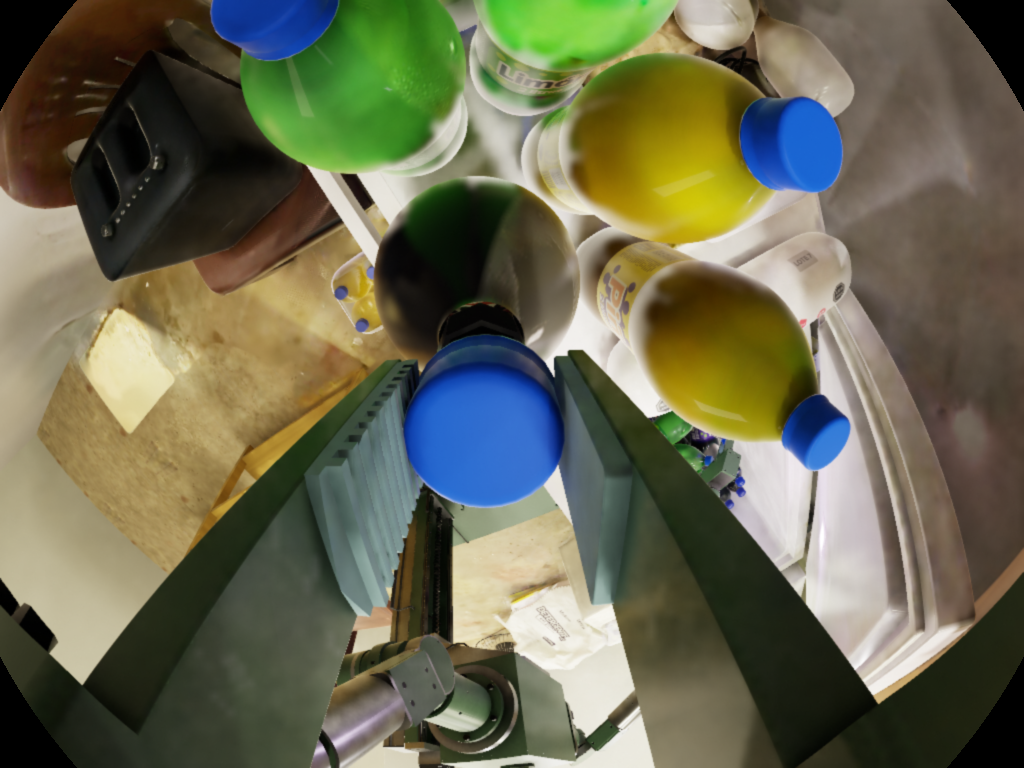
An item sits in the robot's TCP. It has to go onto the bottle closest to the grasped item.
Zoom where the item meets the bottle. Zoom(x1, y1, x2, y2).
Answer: zoom(350, 260, 600, 510)
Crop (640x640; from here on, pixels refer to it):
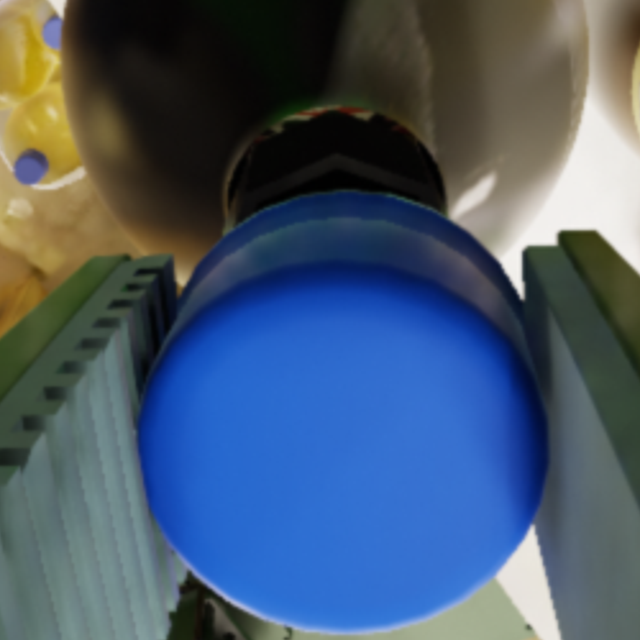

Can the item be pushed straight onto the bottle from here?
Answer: No. Tilt the item's rear end 4° to the right and 10° away from the viewer, pivoting on its leading end. Then guide it straight on.

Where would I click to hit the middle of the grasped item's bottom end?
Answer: (349, 372)

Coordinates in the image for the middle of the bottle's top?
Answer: (340, 272)

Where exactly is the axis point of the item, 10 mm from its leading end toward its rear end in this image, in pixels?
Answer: (345, 421)

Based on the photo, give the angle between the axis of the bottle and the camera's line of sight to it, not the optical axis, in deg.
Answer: 26

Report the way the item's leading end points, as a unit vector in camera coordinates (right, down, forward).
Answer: [-0.02, -0.33, 0.94]

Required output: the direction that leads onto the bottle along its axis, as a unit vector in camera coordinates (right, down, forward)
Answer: [-0.10, -0.48, 0.87]

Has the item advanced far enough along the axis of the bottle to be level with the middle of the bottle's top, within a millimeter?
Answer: no

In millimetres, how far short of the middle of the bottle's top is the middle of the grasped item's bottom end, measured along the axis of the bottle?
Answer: 19 mm

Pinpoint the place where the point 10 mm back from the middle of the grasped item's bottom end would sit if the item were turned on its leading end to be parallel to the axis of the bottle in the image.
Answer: (355, 440)

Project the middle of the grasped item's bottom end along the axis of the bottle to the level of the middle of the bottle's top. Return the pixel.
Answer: (341, 273)
